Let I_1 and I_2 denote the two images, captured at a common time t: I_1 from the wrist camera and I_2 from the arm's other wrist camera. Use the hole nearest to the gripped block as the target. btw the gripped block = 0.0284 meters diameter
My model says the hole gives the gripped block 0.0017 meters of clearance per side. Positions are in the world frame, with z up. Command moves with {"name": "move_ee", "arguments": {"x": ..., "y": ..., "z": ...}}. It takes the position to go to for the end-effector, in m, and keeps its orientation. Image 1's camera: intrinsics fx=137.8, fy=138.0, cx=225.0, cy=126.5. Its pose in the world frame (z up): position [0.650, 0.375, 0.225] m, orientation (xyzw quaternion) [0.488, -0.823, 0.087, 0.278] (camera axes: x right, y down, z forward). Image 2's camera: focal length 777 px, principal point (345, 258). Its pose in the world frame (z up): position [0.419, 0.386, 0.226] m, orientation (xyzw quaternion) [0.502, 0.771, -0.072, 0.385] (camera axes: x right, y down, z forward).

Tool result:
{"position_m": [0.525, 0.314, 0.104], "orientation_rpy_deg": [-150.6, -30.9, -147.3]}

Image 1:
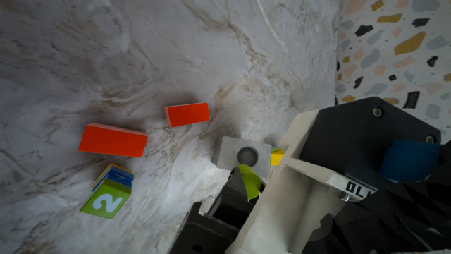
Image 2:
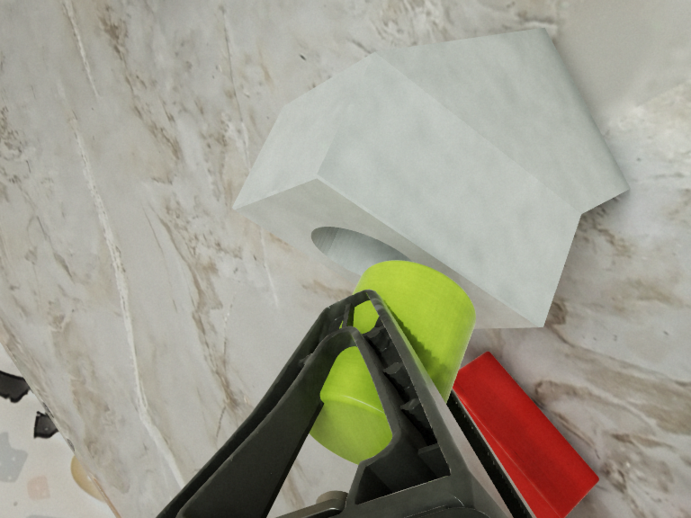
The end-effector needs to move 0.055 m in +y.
{"name": "move_ee", "arguments": {"x": 0.525, "y": 0.369, "z": 0.104}}
